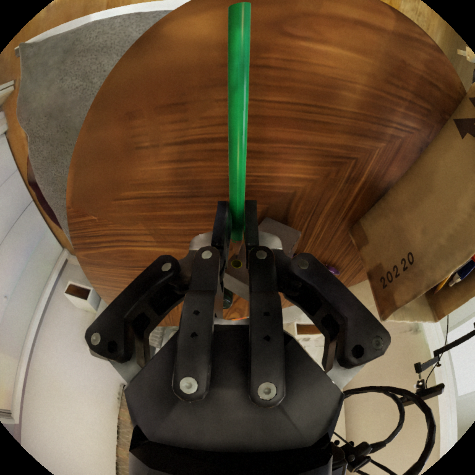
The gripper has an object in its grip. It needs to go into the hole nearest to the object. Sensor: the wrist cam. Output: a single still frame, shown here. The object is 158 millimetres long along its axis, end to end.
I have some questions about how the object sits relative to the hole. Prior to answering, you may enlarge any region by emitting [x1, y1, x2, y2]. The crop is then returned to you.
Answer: [180, 210, 280, 310]
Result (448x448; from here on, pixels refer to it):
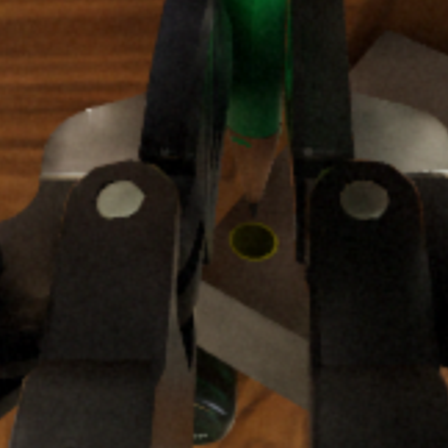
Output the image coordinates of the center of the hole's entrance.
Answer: (253, 241)
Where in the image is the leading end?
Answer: (253, 217)
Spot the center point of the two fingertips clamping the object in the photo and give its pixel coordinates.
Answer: (259, 13)
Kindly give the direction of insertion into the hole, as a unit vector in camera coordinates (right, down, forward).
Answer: [0.00, 0.69, 0.73]
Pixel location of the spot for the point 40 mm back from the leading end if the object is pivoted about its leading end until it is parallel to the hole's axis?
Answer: (253, 42)
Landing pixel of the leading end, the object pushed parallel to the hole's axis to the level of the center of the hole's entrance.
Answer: (253, 224)
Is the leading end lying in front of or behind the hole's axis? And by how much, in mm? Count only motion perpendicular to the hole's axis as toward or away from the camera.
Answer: Behind, 4 mm
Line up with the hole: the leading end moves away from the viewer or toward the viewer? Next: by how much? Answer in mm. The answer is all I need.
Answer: Toward, 4 mm
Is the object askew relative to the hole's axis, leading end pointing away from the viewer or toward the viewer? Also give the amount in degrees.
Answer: 0 deg
